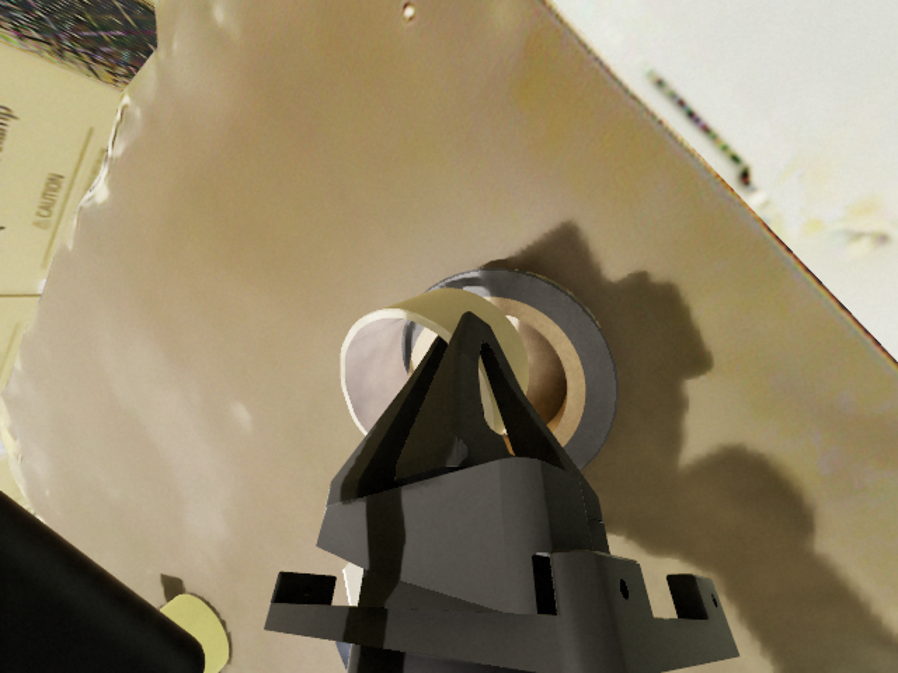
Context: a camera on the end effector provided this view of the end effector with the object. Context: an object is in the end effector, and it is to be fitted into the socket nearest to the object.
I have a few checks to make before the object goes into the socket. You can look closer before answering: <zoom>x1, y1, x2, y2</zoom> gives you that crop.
<zoom>180, 130, 580, 530</zoom>
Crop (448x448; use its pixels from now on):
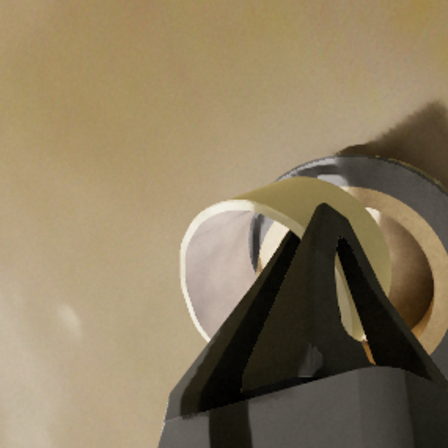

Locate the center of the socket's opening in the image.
(347, 287)

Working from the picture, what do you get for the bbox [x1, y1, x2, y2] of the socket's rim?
[271, 204, 434, 365]

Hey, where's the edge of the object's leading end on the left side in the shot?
(243, 248)

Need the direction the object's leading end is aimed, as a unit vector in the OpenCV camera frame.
[0.50, -0.30, 0.81]

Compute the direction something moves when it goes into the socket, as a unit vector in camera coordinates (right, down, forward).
[0.34, -0.16, 0.93]

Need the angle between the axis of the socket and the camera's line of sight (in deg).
22.0 degrees

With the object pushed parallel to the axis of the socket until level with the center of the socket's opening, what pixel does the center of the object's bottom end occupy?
(318, 253)

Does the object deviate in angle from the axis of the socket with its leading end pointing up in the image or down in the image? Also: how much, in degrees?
Up, 9.4 degrees

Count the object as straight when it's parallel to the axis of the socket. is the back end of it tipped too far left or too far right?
left

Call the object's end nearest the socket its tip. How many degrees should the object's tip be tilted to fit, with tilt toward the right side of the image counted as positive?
-10.1°

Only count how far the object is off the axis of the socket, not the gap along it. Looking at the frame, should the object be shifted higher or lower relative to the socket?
Lower
